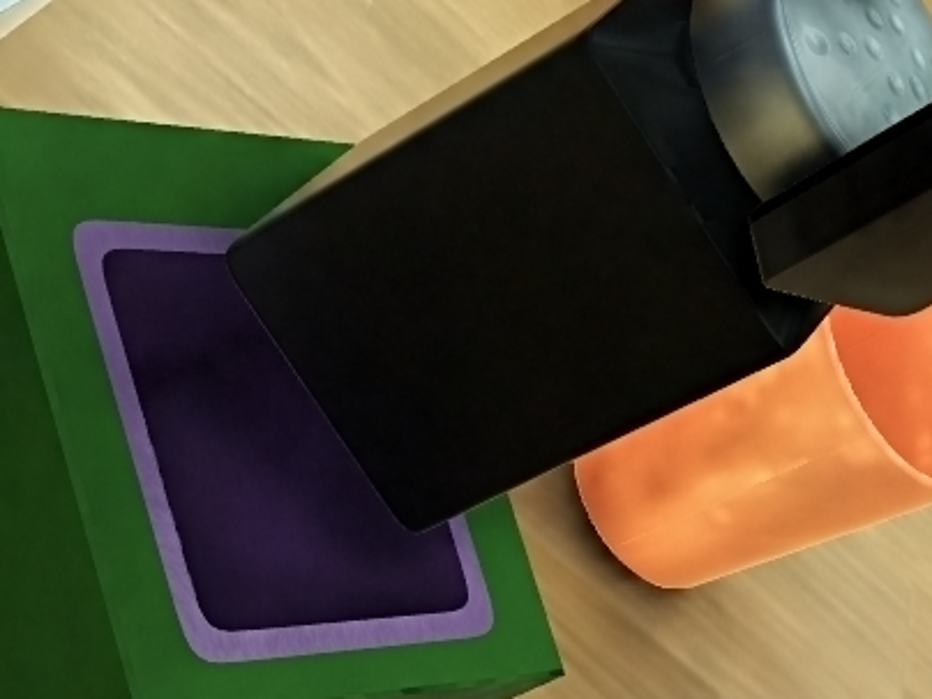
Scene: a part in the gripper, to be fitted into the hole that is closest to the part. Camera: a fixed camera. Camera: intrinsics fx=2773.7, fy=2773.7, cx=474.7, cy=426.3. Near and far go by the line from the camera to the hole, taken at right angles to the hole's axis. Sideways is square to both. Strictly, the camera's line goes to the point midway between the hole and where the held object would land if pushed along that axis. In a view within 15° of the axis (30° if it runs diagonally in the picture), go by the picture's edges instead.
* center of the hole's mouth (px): [292, 435]
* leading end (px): [386, 332]
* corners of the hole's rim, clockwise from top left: [94, 246], [367, 261], [475, 609], [205, 634]
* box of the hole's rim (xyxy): [94, 246, 475, 634]
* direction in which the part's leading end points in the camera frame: [-0.71, 0.36, 0.60]

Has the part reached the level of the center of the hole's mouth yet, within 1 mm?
no
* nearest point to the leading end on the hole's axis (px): [325, 416]
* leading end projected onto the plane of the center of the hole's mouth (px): [354, 351]

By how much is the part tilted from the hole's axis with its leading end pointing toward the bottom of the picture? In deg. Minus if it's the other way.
-1

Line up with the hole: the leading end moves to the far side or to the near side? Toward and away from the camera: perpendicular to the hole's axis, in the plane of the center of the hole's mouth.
near side

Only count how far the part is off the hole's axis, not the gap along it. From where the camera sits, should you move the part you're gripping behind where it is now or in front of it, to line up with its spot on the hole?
In front

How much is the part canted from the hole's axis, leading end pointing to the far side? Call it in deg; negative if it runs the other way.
0

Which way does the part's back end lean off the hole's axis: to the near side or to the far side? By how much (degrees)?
0°

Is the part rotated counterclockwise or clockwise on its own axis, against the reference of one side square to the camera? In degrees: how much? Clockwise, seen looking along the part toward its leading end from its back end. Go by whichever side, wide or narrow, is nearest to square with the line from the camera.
8° counterclockwise

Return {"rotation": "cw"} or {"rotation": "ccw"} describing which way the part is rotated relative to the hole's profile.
{"rotation": "ccw"}

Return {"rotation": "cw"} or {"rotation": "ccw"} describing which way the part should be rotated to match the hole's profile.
{"rotation": "cw"}

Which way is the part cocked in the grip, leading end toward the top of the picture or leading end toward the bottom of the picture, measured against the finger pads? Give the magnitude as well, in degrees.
0°
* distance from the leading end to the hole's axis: 16.4 mm
